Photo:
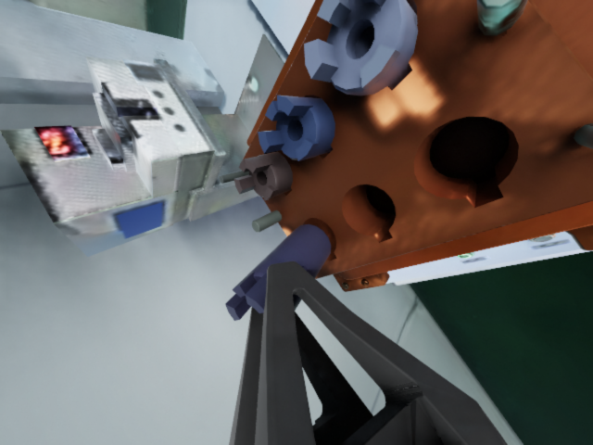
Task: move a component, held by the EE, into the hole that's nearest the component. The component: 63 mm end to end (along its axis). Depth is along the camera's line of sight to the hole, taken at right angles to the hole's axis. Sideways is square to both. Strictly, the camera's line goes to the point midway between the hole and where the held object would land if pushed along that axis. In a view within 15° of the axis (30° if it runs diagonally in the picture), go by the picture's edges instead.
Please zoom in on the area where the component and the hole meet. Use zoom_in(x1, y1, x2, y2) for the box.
zoom_in(190, 170, 370, 350)
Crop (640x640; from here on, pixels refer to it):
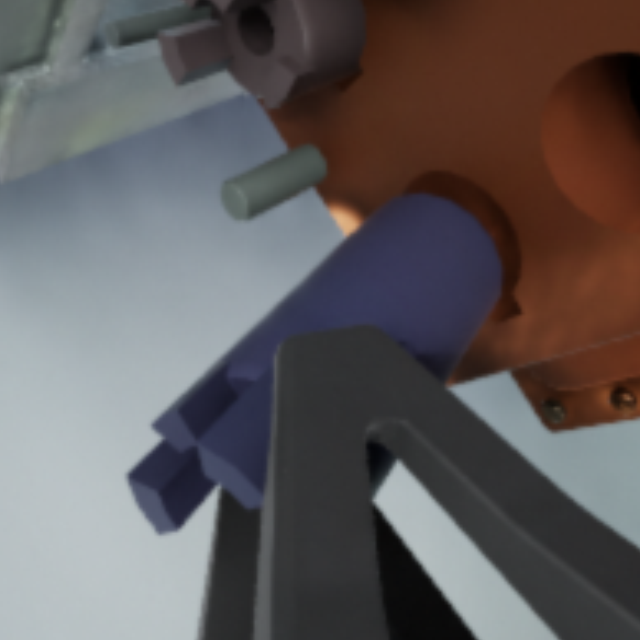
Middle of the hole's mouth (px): (462, 248)
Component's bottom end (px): (431, 257)
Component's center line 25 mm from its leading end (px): (366, 336)
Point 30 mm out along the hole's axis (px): (361, 327)
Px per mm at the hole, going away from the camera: 3.6
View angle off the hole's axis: 46°
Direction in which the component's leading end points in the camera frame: [0.48, -0.44, 0.76]
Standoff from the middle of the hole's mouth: 7.6 mm
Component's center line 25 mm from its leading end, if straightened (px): (342, 325)
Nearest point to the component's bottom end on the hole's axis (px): (439, 265)
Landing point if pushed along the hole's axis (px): (455, 239)
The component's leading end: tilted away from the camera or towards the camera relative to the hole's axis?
Away
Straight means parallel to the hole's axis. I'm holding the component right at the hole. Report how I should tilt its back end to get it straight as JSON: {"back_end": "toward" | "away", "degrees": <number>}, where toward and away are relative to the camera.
{"back_end": "away", "degrees": 7}
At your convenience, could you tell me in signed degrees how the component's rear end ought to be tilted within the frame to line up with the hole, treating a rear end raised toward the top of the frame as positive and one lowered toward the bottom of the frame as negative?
+9°
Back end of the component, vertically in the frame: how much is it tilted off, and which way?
9°, down
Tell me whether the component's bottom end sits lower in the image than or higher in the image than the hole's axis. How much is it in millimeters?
2.1 mm higher
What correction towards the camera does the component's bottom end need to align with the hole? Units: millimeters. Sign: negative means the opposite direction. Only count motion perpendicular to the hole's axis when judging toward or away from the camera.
0.2
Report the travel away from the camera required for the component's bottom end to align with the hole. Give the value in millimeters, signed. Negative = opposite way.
-0.2
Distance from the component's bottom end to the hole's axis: 2.1 mm
